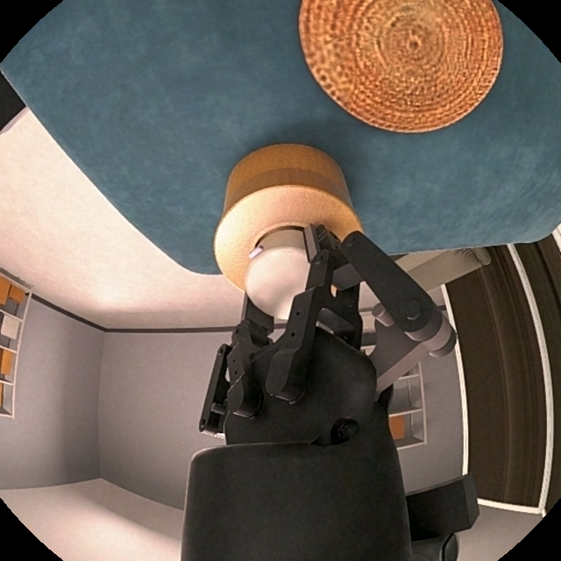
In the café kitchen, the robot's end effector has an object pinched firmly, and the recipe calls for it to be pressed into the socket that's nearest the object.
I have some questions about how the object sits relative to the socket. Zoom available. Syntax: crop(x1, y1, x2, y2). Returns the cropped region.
crop(220, 180, 360, 320)
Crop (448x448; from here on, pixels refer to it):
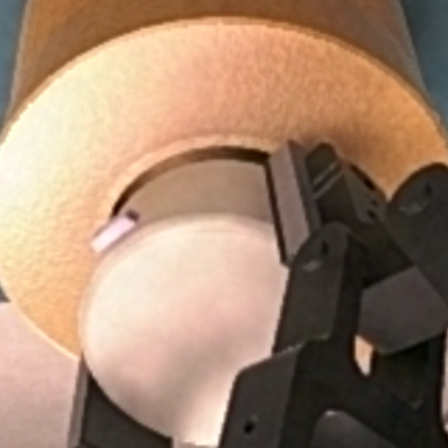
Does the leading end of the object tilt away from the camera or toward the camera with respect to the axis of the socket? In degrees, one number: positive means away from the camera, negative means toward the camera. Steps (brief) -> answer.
If it were straight, the object would be seen about 43° from end-on
It's seen about 31° from end-on
Its back end leans 43 - 31 = 12° toward the camera, so its leading end points away from the camera
Answer: +12
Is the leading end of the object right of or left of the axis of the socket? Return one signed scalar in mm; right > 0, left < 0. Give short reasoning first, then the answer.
Leading end at (227, 274), socket at (223, 244)
Gap along the axis ≈ 14.3 mm
Pushed straight in, it lands at (225, 233)
Its miss has a component of 2.4 px right
Scale that way ≈ 4.29 px/mm
Offset = 2.4 / 4.29 = 0.6 mm
Answer: +0.6
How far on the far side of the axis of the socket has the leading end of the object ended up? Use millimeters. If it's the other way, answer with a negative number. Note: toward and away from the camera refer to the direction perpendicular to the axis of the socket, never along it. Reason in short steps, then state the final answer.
Leading end at (227, 274), socket at (223, 244)
Gap along the axis ≈ 14.3 mm
Pushed straight in, it lands at (225, 233)
Its miss has a component of 11.6 px toward the camera
Scale that way ≈ 3.27 px/mm
Offset = 11.6 / 3.27 = 3.5 mm
Answer: -3.5
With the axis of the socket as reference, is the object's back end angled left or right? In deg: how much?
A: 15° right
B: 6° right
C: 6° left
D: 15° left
C
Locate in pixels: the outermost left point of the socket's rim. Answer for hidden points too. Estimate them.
(106, 249)
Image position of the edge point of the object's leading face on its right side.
(352, 276)
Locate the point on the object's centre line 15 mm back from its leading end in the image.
(221, 312)
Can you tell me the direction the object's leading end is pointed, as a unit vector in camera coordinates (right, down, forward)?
[0.12, -0.56, 0.82]
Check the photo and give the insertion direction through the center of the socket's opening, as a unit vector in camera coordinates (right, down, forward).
[0.00, -0.72, 0.69]
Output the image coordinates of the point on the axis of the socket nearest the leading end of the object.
(225, 286)
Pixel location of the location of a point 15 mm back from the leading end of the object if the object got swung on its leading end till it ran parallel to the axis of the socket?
(229, 324)
